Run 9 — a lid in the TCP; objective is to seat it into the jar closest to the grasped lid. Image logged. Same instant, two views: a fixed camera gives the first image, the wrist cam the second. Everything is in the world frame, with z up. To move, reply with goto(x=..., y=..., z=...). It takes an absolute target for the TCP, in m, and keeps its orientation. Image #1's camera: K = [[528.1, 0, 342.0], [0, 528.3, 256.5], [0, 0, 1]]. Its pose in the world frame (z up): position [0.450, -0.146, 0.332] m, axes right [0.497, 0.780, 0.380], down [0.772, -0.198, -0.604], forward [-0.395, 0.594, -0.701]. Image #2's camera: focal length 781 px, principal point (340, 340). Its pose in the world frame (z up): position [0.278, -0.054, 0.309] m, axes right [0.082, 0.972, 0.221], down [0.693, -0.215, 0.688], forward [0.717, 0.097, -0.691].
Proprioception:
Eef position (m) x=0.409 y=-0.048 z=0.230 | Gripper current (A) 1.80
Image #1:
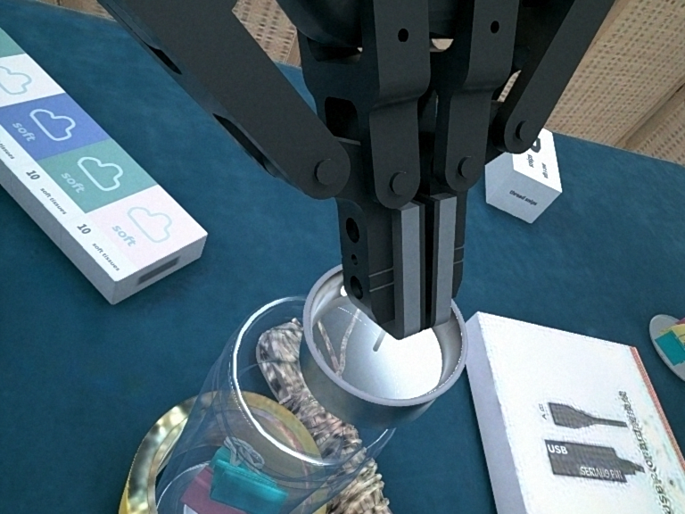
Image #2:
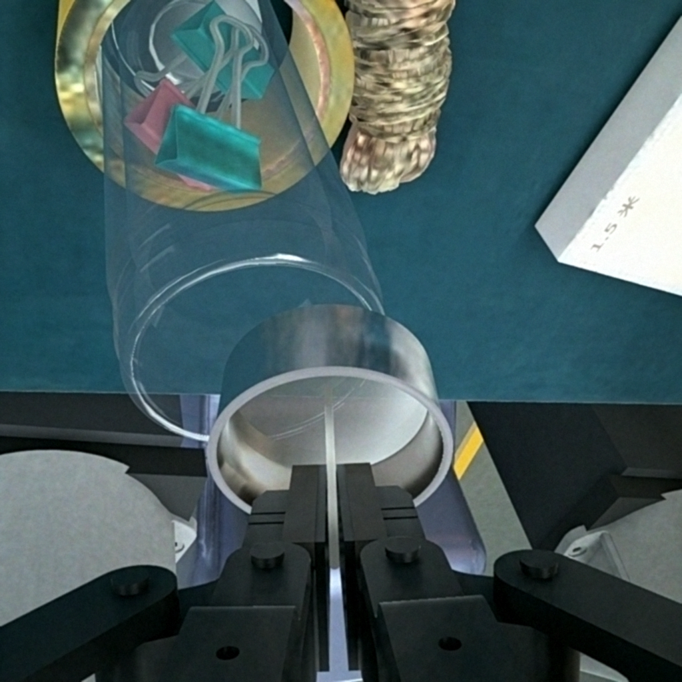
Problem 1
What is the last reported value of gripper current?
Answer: 1.80 A
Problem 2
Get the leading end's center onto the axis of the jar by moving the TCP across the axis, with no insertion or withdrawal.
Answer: goto(x=0.404, y=-0.062, z=0.230)
